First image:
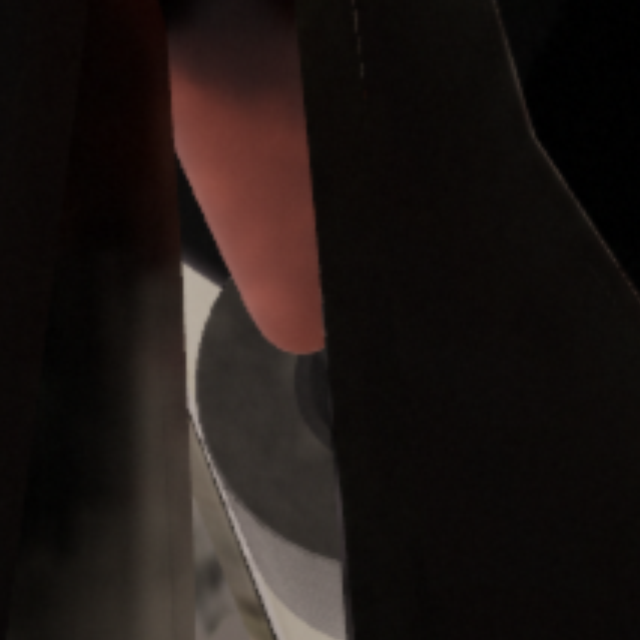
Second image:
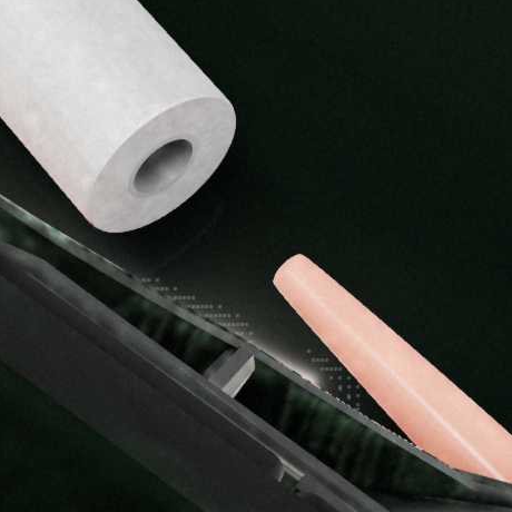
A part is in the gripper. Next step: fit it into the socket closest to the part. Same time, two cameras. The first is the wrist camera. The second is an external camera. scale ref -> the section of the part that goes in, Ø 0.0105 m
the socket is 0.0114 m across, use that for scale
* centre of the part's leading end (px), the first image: [303, 314]
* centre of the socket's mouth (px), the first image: [382, 378]
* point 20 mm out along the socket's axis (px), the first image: [380, 319]
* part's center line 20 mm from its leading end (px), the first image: [283, 207]
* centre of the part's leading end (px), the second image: [283, 264]
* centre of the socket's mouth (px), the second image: [163, 166]
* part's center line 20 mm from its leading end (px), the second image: [375, 355]
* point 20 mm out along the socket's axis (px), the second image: [240, 253]
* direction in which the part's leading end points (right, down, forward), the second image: [-0.68, -0.68, 0.28]
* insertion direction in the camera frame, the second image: [-0.62, -0.70, 0.35]
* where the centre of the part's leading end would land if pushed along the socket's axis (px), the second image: [174, 142]
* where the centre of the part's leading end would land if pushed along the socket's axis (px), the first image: [317, 397]
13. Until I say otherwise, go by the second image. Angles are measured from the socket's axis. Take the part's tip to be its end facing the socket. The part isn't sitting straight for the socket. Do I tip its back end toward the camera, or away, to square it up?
Toward
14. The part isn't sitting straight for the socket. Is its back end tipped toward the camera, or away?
Away
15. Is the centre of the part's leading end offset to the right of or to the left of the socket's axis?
right
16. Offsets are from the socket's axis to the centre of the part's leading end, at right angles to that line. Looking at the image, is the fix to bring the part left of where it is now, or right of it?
The fix is to bring it left.
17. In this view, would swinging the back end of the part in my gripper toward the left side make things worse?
No
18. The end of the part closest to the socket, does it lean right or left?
It leans left.
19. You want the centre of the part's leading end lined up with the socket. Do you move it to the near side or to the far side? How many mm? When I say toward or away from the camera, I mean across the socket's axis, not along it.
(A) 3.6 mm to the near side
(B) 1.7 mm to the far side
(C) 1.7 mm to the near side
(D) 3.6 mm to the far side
D
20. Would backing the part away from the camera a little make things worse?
No
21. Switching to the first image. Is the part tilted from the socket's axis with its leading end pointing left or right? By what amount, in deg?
right, 1 degree
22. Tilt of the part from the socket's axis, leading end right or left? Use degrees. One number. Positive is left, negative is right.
-1
